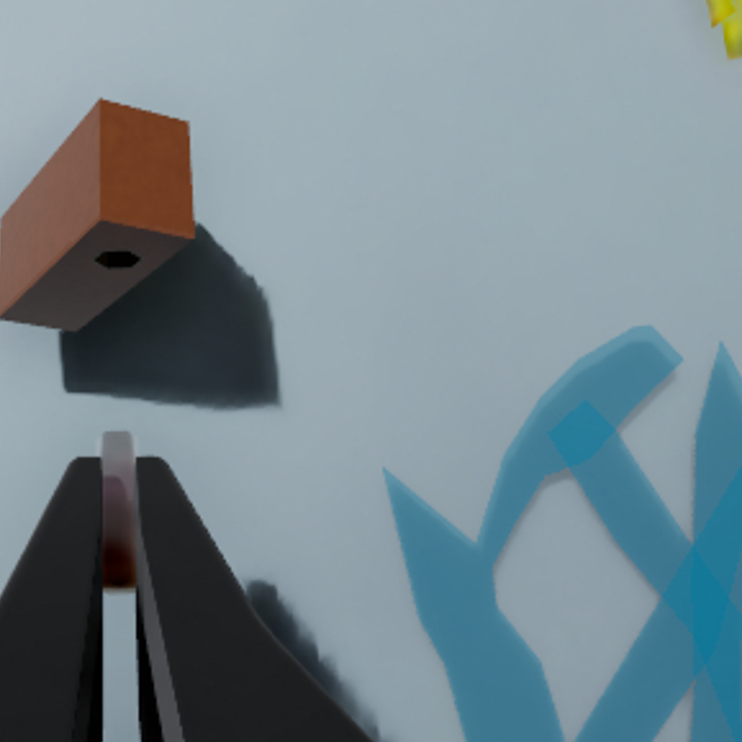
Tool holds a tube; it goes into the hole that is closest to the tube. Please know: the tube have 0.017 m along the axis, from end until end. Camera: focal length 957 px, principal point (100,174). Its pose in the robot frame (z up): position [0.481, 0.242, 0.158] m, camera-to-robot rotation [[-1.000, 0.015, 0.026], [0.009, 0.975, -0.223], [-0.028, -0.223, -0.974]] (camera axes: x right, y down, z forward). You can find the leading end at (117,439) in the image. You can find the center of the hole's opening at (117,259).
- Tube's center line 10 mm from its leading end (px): (118,523)
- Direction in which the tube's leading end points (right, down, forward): [0.00, -0.75, 0.66]
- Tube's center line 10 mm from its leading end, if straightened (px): (118,528)
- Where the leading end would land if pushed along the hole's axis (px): (115,285)

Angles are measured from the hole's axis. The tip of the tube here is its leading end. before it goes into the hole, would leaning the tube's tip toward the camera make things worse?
no

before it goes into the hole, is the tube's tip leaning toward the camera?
no

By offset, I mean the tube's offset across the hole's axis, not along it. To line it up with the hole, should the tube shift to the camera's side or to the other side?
the camera's side

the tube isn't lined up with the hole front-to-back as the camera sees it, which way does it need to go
forward, toward the camera

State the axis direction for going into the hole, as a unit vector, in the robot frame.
[0.00, -0.96, -0.29]

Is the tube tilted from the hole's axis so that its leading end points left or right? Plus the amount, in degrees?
0°

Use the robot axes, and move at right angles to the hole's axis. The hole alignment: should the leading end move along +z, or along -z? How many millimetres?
+z, 7.6 mm

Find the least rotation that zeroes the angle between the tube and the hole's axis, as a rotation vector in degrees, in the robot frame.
[-12, 0, 0]

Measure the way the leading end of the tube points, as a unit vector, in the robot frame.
[0.01, -0.88, -0.48]
